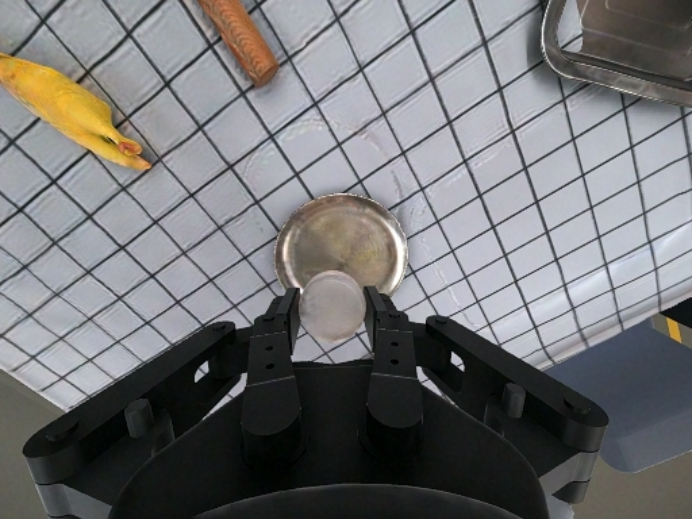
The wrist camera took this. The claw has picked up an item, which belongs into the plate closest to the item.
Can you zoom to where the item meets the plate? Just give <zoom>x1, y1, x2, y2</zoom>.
<zoom>160, 70, 480, 390</zoom>
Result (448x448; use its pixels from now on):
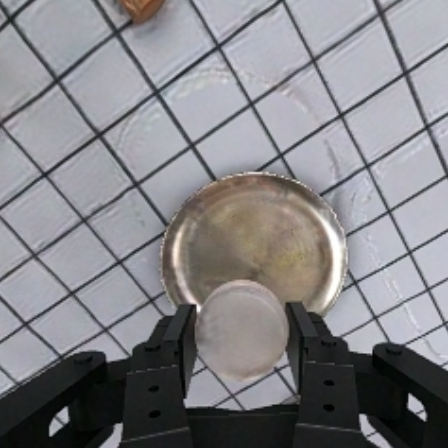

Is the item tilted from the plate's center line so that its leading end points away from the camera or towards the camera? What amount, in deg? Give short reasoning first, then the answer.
Leading end at [241, 323]
20 mm back along its center line: [241, 336]
If it were straight, that would be at [241, 349]
The difference has a component of 12.0 px towards the camera
At about 2.17 px/mm, that's 12.0 / 2.17 = 5.5 mm
Its tail end leans asin(5.5 / 20) = 16° that way, so its leading end points away from the camera
Final answer: away, 16 deg

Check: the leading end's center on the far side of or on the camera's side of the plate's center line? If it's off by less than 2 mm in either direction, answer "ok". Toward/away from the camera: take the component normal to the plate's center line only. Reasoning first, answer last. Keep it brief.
Leading end at [241, 323], plate at [256, 268]
Gap along the axis ≈ 106.1 mm
Pushed straight in, it lands at [242, 246]
Its miss has a component of 22.1 px towards the camera
Scale that way ≈ 1.29 px/mm
Offset = 22.1 / 1.29 = 17.1 mm
Final answer: camera's side

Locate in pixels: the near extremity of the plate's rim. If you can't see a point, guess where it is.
[252, 175]

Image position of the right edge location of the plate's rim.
[346, 263]

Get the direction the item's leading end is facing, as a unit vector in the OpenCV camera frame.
[-0.05, -0.10, 0.99]

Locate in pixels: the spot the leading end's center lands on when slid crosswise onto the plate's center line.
[264, 354]
